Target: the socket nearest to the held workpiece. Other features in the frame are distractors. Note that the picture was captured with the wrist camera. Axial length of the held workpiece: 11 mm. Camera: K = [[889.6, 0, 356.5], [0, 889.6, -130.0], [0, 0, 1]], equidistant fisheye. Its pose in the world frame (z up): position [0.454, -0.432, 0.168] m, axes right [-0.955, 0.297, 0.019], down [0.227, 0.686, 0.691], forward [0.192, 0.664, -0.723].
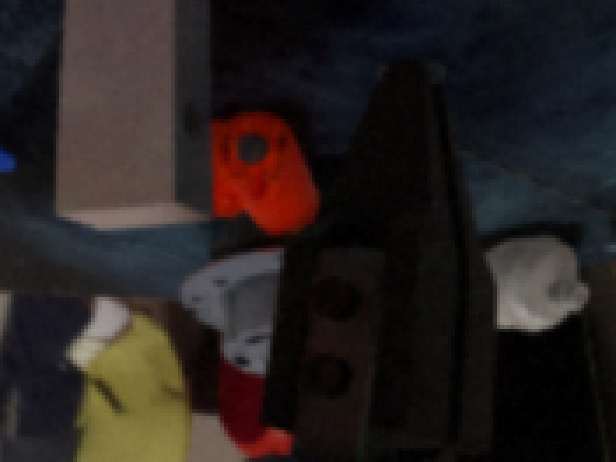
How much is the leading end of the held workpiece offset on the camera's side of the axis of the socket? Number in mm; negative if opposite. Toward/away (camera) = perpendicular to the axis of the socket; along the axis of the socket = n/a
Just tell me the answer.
1.6
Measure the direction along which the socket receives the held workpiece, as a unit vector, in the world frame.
[1.00, 0.00, 0.00]
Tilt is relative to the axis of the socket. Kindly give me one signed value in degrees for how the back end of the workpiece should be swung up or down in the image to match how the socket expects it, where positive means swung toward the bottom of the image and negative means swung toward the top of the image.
+5°
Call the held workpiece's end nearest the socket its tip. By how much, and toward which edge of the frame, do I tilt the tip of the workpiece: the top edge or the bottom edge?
5° toward the top edge
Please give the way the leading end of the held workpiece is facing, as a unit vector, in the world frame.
[1.00, 0.06, 0.07]
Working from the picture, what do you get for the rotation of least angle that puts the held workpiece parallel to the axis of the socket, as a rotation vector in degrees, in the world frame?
[0, 4, -3]
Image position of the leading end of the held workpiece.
(380, 88)
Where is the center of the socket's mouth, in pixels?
(192, 120)
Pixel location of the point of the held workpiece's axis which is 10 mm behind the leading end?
(438, 71)
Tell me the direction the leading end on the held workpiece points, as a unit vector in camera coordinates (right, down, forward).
[-0.93, 0.31, 0.18]
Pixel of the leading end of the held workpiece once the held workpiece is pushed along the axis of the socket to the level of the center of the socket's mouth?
(188, 120)
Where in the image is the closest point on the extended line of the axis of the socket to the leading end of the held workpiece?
(382, 88)
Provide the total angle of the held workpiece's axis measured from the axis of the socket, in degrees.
5
